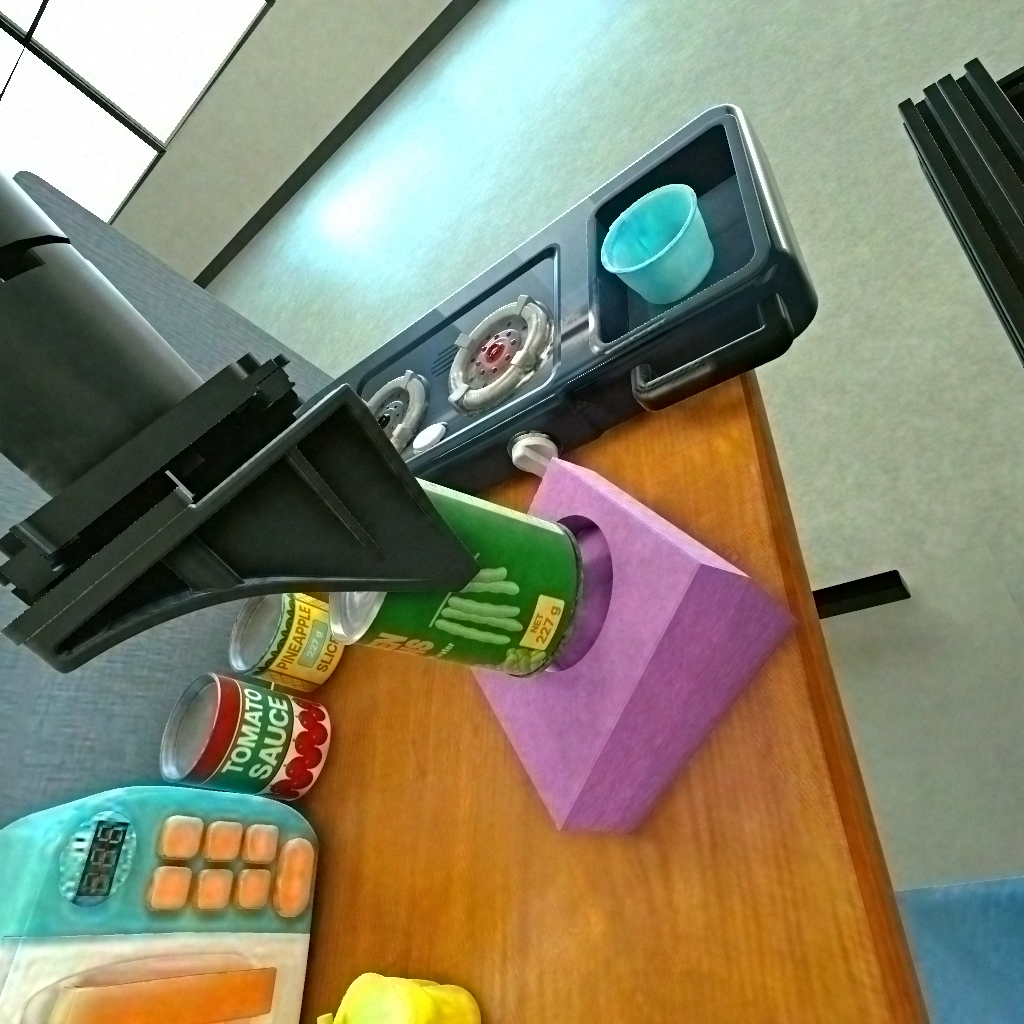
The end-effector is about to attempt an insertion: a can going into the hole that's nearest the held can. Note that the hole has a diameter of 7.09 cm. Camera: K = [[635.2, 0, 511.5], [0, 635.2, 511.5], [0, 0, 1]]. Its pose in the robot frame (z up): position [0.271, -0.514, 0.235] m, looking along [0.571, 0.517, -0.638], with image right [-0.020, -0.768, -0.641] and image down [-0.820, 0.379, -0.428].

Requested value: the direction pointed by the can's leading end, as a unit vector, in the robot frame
[0.02, -0.30, -0.95]
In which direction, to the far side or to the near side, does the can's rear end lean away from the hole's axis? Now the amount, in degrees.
1 deg to the far side
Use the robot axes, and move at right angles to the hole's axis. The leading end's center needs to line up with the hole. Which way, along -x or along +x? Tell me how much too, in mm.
5.5 mm +x
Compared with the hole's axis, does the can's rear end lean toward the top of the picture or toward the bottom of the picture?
up
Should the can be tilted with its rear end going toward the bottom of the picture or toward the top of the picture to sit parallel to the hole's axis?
down
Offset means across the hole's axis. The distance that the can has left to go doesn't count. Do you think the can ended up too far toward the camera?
Yes
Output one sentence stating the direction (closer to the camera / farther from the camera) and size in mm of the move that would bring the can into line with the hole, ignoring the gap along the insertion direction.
Move it 1.9 mm farther from the camera.
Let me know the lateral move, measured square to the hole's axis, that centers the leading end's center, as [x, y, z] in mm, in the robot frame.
[5.5, -0.9, 0.6]
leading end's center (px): [534, 598]
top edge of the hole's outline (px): [576, 515]
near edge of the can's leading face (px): [580, 608]
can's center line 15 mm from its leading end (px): [505, 590]
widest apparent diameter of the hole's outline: 159 px
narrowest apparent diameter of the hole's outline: 92 px
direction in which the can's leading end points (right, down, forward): [0.84, 0.28, 0.46]
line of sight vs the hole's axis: 55 deg
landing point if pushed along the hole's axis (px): [560, 603]
